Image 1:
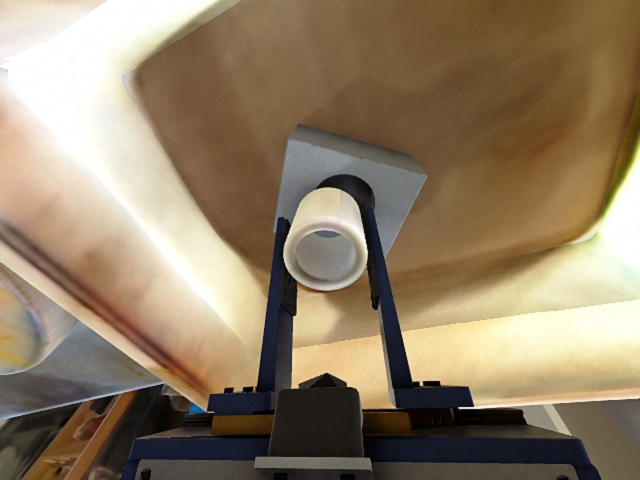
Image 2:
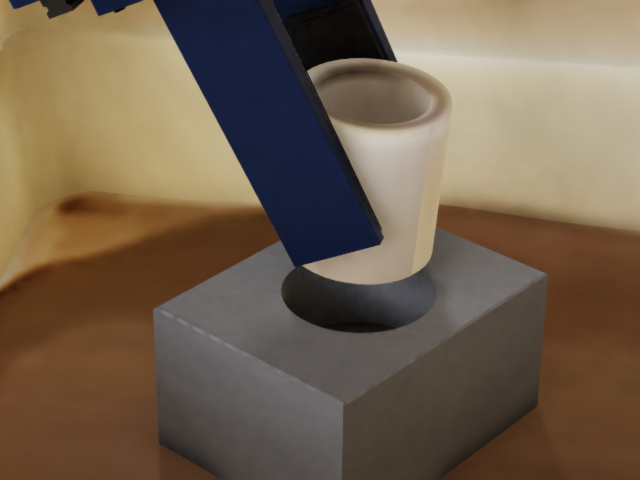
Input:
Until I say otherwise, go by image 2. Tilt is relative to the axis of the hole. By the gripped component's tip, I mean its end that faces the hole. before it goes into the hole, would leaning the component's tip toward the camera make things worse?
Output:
no
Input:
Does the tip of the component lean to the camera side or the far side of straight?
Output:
It leans to the far side, by 2°.
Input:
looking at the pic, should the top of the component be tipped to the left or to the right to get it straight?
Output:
left
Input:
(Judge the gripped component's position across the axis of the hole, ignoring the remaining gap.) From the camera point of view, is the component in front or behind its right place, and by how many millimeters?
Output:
Behind, 10.8 mm
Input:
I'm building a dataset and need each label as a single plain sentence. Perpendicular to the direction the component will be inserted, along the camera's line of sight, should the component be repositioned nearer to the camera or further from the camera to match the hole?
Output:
It should be repositioned nearer to the camera.
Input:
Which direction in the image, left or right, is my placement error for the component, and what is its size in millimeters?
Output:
Left, 0.6 mm
